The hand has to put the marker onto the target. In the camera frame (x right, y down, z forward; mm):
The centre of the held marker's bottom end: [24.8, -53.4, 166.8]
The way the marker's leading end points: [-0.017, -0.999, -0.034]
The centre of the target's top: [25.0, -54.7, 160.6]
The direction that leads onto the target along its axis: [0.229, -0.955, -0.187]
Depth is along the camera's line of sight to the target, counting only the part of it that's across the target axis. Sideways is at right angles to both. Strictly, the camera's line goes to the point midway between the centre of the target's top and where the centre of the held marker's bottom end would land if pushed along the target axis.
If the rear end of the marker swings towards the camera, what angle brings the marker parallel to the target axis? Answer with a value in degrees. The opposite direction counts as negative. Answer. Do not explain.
-8
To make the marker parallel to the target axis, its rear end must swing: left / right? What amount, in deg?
15° left
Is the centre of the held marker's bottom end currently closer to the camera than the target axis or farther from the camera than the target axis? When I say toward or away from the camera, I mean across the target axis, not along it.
farther
